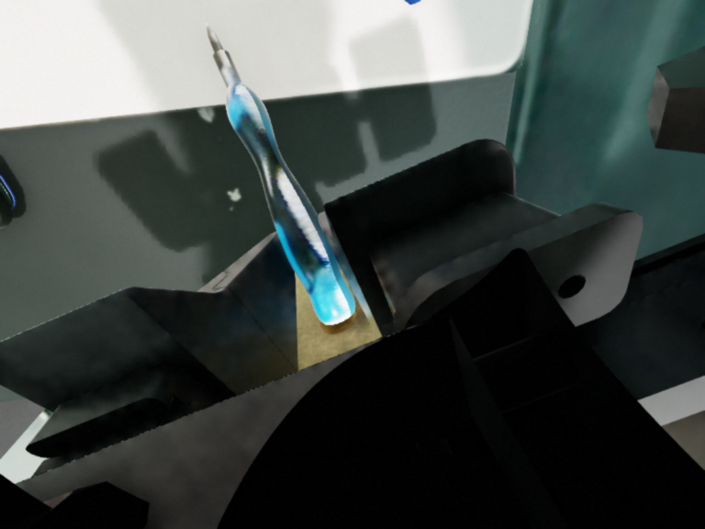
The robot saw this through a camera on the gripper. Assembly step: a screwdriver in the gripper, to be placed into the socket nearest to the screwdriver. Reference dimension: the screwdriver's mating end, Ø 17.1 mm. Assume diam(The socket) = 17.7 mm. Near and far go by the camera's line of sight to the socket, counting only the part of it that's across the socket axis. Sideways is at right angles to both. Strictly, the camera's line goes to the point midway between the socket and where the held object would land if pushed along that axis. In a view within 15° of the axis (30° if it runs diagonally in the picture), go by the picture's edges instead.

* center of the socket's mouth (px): (337, 319)
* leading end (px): (340, 318)
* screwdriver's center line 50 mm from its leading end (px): (290, 207)
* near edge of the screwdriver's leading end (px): (344, 323)
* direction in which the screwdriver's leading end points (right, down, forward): [0.39, 0.91, 0.14]
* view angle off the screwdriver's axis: 73 degrees
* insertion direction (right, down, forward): [0.35, 0.79, 0.50]
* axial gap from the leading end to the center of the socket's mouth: 6.5 mm
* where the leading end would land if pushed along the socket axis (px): (346, 328)
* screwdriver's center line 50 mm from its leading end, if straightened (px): (284, 213)
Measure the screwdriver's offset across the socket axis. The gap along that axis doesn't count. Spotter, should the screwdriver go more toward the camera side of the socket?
No
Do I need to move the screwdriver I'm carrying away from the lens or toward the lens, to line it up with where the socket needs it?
I need to move it away from the lens.
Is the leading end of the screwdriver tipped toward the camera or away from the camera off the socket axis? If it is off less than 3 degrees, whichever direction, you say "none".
toward
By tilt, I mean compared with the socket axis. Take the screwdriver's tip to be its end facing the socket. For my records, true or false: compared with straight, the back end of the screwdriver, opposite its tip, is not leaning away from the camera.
False
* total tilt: 22 degrees
